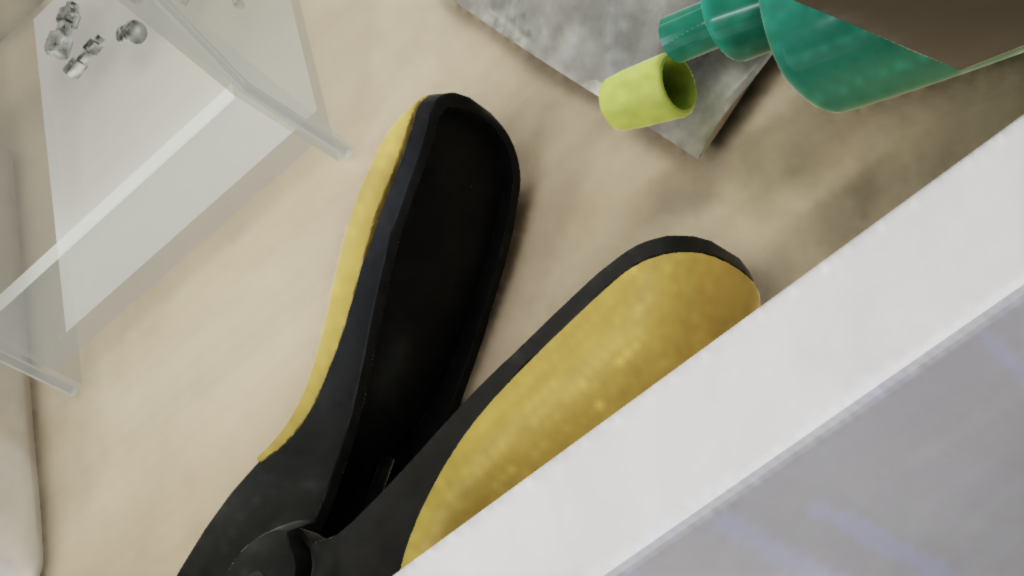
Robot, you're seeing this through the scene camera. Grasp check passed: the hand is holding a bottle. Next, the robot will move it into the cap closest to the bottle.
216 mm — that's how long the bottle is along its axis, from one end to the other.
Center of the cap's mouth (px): (678, 83)
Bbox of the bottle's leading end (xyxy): [658, 16, 688, 62]
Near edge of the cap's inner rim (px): (664, 88)
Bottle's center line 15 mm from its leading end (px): (743, 10)
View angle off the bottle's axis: 59°
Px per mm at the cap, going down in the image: 5.7
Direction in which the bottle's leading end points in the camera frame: [-0.75, 0.26, 0.61]
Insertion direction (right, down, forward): [-0.75, 0.20, 0.63]
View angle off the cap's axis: 57°
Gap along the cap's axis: 2 mm
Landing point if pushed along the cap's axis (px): (662, 43)
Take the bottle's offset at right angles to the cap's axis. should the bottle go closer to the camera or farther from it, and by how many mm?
farther from the camera, 1 mm
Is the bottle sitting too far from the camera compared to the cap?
No
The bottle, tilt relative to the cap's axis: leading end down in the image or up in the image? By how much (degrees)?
Down, 3°
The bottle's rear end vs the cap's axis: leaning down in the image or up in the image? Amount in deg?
Up, 3°
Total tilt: 4°
